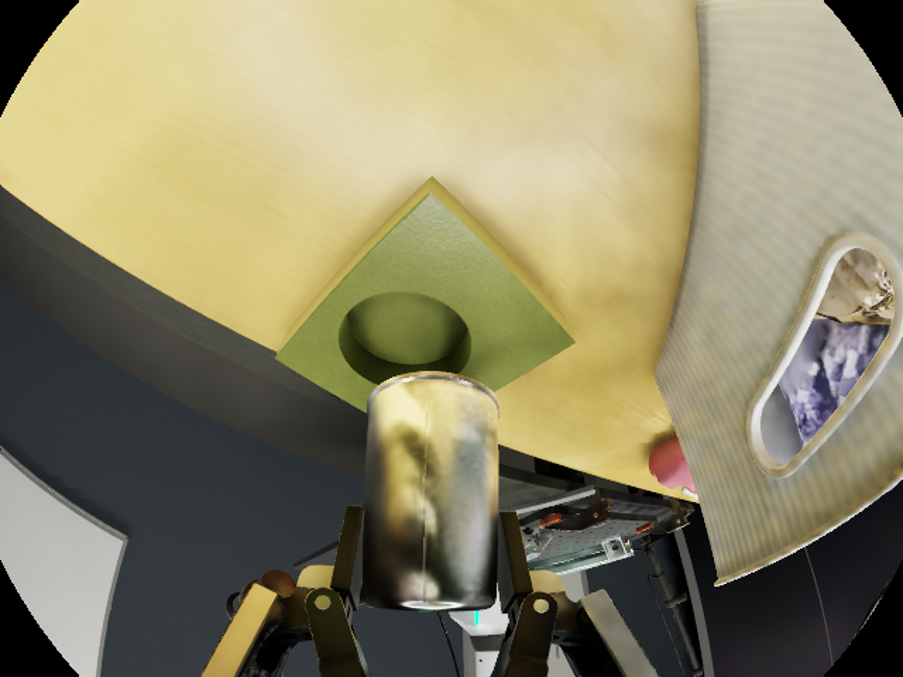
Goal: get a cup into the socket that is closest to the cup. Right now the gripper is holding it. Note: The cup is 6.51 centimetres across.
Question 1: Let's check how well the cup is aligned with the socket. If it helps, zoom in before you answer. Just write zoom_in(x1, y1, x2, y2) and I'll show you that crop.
zoom_in(290, 187, 780, 677)
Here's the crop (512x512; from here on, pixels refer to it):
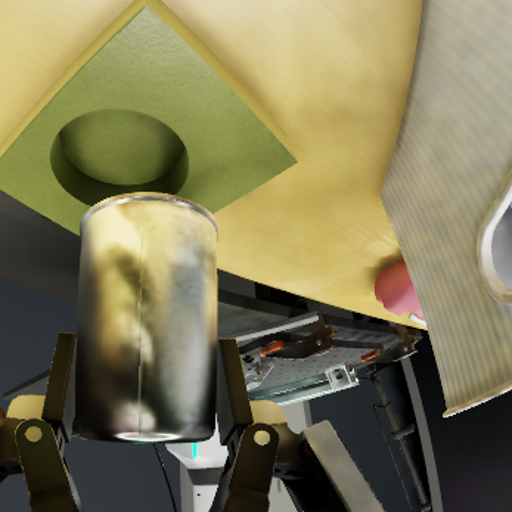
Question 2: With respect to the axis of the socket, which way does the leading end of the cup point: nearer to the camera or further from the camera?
nearer
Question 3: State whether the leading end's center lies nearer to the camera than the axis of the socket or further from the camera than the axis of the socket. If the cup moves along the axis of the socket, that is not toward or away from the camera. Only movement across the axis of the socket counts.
further
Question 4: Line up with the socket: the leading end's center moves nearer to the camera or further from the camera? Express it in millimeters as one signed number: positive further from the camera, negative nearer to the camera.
-13
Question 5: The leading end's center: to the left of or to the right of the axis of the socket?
right
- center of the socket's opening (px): (118, 167)
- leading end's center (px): (149, 235)
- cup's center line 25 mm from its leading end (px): (148, 284)
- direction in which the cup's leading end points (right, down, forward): [-0.01, -0.72, 0.70]
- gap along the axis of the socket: 31 mm
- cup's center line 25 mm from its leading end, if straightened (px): (148, 282)
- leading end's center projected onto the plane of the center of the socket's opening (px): (150, 187)
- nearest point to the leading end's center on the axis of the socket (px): (113, 216)
